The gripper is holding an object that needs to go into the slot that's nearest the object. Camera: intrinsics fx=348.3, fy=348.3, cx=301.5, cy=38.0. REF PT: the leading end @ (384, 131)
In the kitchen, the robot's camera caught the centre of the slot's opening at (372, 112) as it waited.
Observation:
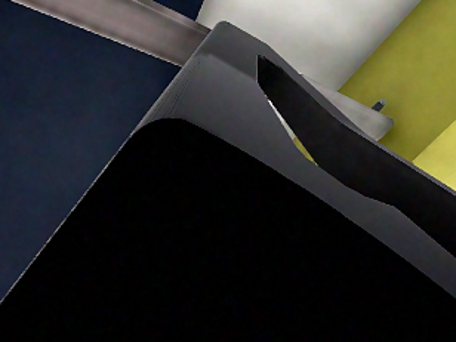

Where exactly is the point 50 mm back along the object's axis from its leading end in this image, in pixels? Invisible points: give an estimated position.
(289, 89)
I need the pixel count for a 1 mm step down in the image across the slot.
2.6
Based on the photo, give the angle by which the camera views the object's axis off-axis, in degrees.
33.4 degrees
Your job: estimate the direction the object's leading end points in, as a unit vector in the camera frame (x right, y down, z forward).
[0.68, 0.40, 0.62]
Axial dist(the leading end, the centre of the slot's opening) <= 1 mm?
Yes
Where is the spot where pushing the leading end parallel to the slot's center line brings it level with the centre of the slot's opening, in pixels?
(385, 131)
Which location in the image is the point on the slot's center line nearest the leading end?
(371, 112)
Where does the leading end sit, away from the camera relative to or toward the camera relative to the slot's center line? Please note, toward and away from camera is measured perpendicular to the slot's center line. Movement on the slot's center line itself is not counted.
Toward
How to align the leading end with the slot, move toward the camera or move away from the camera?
Away
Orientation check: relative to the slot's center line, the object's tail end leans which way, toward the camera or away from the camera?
Toward
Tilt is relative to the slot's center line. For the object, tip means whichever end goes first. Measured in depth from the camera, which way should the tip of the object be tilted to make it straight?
Toward the camera
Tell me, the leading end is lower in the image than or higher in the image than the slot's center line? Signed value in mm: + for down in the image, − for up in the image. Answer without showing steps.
4.0
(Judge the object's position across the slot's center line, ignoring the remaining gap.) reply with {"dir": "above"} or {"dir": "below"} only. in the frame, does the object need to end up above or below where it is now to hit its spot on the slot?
{"dir": "above"}
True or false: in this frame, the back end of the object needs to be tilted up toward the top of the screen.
True
